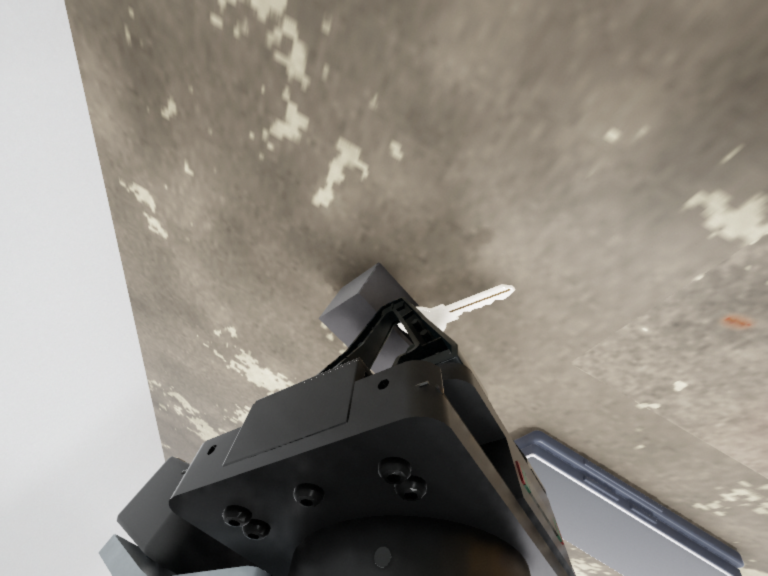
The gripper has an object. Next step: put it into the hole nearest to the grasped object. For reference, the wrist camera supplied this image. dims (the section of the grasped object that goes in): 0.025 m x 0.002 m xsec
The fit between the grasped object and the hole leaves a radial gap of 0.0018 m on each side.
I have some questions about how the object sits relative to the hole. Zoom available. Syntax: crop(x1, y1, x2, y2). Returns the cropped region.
crop(310, 250, 510, 450)
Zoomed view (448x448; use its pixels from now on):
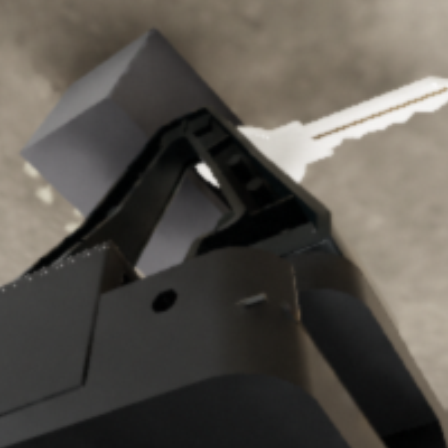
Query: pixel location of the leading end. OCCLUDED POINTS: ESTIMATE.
[208, 178]
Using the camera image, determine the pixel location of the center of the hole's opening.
[211, 179]
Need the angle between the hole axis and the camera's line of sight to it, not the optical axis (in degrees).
51°
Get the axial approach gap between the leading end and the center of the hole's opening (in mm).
4.7 mm
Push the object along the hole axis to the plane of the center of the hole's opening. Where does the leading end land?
[193, 184]
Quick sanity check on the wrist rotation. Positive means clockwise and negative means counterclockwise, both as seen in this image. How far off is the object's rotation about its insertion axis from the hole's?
-17°
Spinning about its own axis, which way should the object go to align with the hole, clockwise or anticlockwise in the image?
It should go clockwise.
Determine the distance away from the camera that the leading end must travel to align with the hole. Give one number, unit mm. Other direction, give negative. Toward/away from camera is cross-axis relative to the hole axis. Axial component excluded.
6.9
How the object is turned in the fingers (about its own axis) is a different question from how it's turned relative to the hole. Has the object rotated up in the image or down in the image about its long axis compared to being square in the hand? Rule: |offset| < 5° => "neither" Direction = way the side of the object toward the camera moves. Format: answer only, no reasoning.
Down
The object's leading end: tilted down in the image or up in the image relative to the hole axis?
Up
